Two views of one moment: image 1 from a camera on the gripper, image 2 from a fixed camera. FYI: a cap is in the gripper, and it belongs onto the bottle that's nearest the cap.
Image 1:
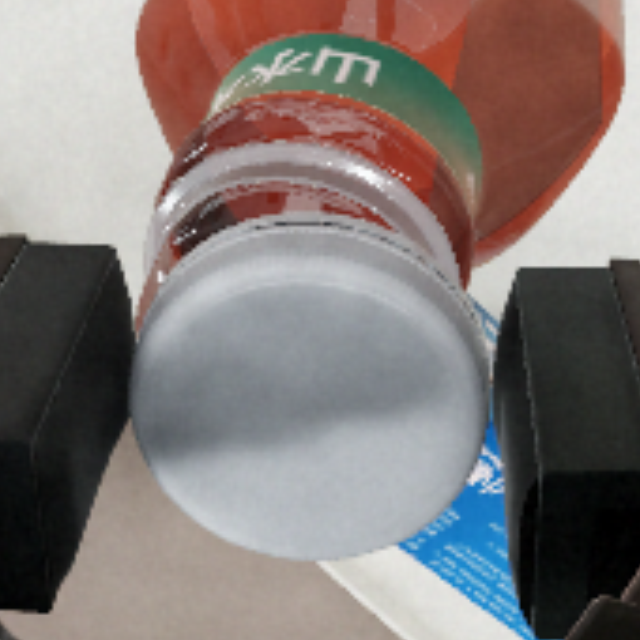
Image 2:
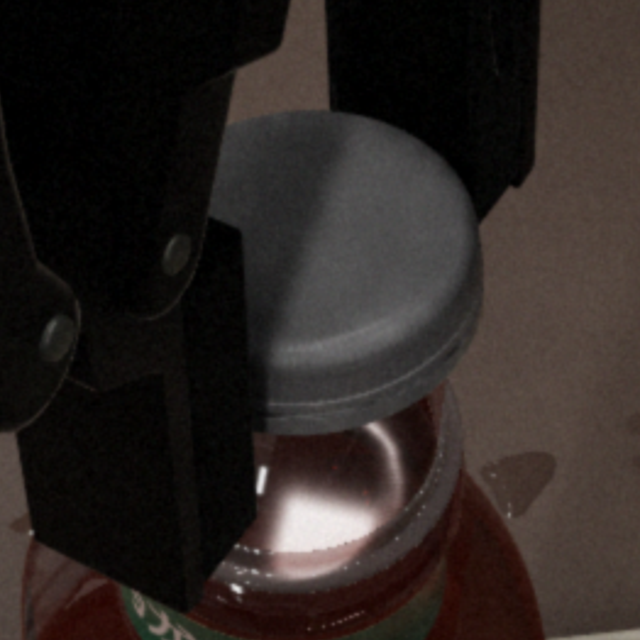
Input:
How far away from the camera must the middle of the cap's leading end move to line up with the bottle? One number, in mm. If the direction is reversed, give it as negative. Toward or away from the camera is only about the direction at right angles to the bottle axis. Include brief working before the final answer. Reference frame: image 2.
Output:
Image 2: leading end at (304, 298), bottle at (291, 372)
Image 1: leading end at (313, 372), bottle at (278, 348)
Let g be the gap along the axis, d the offset away from image 2's camera, and s the offset to the right in image 2
s ≈ 1.0 mm
In image 2 it looks 8.3 mm out along the axis: 0.5 g + 0.86 d = 8.3
In image 1 it looks 1.3 mm out along the axis: 0.61 g - 0.58 d + 0.54 s = 1.3
Solving: g = 6.7 mm, d = 5.7 mm
=> -5.7

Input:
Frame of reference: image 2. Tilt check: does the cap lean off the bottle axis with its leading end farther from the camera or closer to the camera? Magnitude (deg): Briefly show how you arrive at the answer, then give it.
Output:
If it were straight, the cap would be seen about 32° from end-on
It's seen about 42° from end-on
Its tail end leans 42 - 32 = 10° farther from the camera, so its leading end points closer to the camera
=> 10° closer

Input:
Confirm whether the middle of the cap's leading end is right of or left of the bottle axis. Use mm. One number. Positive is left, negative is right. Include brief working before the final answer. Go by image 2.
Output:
Leading end at (304, 298), bottle at (291, 372)
Gap along the axis ≈ 6.7 mm
Pushed straight on, it lands at (302, 329)
Its miss has a component of 9.0 px right
Scale that way ≈ 8.73 px/mm
Offset = 9.0 / 8.73 = 1.0 mm
=> -1.0

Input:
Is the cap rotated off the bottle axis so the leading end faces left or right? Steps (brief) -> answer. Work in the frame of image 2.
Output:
Leading end at (304, 298)
10 mm back along its center line: (300, 238)
If it were straight, that would be at (307, 250)
The difference has a component of 8.2 px left
At about 9.11 px/mm, that's 8.2 / 9.11 = 0.9 mm
Its tail end leans asin(0.9 / 10) = 5° that way, so its leading end points right
=> Right
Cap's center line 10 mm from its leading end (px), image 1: (306, 413)
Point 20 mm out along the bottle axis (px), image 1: (241, 452)
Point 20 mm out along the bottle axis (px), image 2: (296, 278)
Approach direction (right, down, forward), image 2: [0.03, 0.44, 0.90]
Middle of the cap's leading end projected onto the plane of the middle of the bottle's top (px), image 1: (323, 339)

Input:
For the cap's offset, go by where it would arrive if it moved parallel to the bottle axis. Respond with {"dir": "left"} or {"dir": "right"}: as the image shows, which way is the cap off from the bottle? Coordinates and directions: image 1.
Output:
{"dir": "right"}
